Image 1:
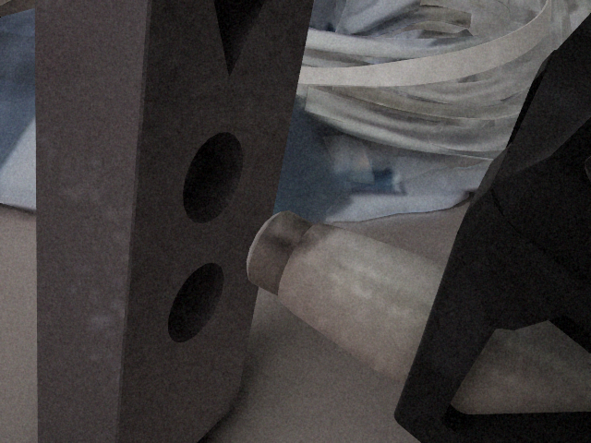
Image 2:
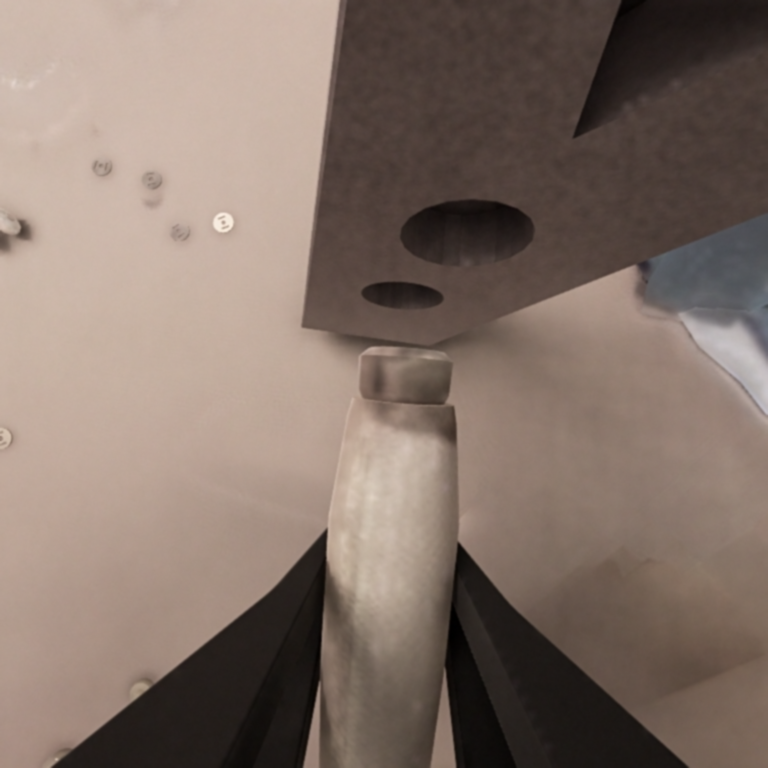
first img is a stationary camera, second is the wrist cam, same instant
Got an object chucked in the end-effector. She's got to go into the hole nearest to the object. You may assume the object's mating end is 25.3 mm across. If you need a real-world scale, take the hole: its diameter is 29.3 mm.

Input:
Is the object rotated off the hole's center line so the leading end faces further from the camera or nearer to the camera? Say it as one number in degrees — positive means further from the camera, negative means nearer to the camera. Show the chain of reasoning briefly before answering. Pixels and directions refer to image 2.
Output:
Leading end at (406, 351)
50 mm back along its center line: (390, 556)
If it were straight, that would be at (389, 564)
The difference has a component of 8.1 px further from the camera
At about 1.89 px/mm, that's 8.1 / 1.89 = 4.3 mm
Its rear end leans asin(4.3 / 50) = 5° that way, so its leading end points nearer to the camera
Answer: -5
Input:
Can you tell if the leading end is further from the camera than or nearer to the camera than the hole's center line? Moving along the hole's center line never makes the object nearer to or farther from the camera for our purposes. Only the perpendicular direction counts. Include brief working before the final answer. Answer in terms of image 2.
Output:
Image 2: leading end at (406, 351), hole at (464, 239)
Image 1: leading end at (265, 244), hole at (214, 178)
Let g be the gap along the axis, d the offset away from image 2's camera, and s the offset to the right in image 2
s ≈ -11.3 mm
In image 2 it looks 24.7 mm out along the axis: 0.89 g + 0.46 d + 0.03 s = 24.7
In image 1 it looks 11.8 mm across the axis (down is positive): 0.69 d - 0.72 s = 11.8
Solving: g = 25.4 mm, d = 5.3 mm
Answer: further
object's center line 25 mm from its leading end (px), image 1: (344, 284)
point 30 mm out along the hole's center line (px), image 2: (454, 370)
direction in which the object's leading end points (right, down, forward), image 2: [0.08, -1.00, -0.02]
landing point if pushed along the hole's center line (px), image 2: (415, 249)
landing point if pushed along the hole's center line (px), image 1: (193, 212)
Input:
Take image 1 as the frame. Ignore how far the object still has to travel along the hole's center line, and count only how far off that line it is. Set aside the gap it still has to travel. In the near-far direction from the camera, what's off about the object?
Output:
It's too near the camera.
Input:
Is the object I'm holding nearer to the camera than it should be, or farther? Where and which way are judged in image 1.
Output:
It's nearer than it should be.
